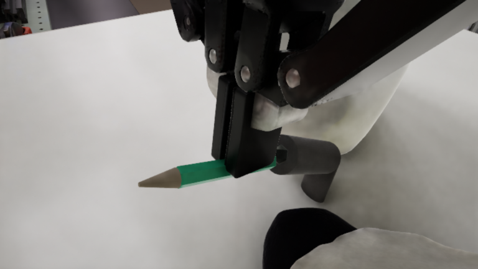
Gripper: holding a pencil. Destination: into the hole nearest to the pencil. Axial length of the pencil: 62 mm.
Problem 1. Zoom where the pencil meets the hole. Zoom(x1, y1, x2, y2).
zoom(210, 120, 310, 220)
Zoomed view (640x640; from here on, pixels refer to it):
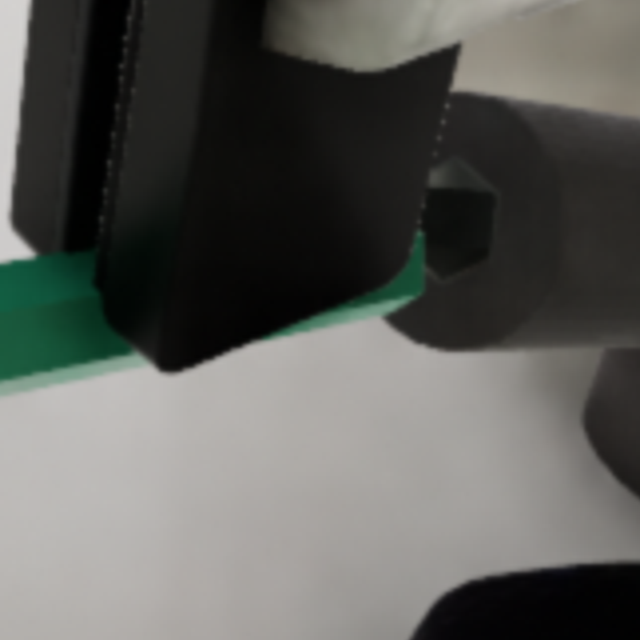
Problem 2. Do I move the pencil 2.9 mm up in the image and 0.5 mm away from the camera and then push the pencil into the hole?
No. Swing the pencil's tail end 9° up in the image and 11° toward the camera, pivoting on its leading end. Then make that move, and guide it straight in.
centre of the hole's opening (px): (448, 220)
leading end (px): (390, 256)
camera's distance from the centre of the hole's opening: 14.8 cm
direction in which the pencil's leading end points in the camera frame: [0.78, -0.08, 0.62]
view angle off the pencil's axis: 47°
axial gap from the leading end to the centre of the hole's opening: 8.1 mm
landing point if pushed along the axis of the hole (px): (452, 258)
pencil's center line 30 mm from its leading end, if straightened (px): (106, 246)
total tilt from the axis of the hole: 14°
